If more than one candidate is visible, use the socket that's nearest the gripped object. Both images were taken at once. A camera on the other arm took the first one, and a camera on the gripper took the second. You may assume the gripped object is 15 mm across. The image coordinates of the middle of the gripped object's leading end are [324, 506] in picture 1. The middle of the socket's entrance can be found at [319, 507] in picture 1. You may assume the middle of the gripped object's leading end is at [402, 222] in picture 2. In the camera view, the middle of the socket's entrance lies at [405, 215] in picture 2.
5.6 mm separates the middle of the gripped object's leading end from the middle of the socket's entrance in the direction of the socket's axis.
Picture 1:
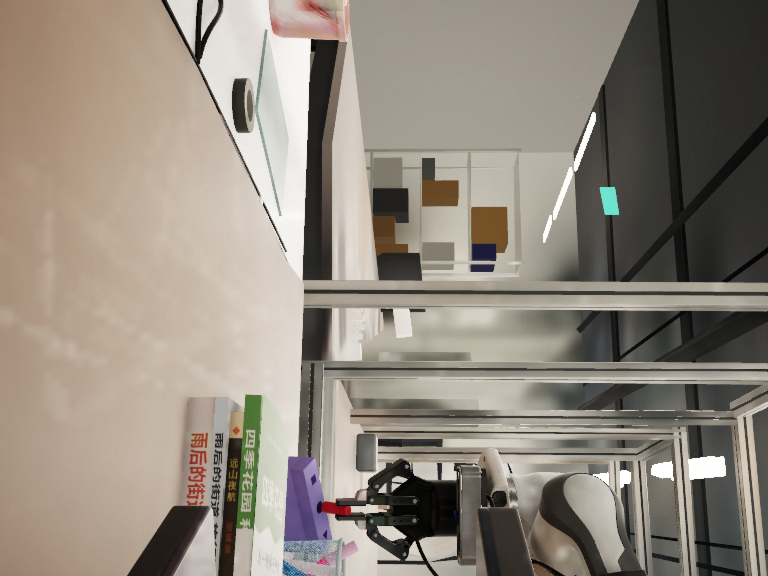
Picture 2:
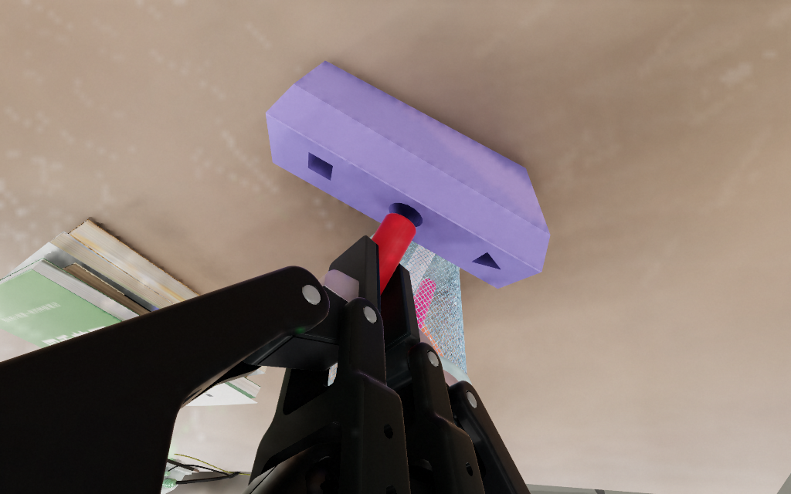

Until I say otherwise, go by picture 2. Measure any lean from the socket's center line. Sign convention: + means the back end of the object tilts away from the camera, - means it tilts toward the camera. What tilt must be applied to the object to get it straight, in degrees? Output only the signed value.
-5
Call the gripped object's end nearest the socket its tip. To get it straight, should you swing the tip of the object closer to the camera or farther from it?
farther
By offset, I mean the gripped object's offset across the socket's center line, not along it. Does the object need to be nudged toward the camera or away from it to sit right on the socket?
Away from it
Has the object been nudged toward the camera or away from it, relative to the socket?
Toward it
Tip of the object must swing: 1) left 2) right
1
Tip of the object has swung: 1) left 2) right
2
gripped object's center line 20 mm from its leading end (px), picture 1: [336, 508]
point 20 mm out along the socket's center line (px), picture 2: [386, 251]
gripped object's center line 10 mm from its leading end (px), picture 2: [390, 241]
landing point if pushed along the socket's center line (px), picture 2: [407, 212]
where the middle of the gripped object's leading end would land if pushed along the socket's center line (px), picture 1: [320, 506]
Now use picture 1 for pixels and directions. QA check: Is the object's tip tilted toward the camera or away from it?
The tip is tilted 6° away from the camera.
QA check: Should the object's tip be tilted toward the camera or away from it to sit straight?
The tip should be tilted 6° toward the camera.
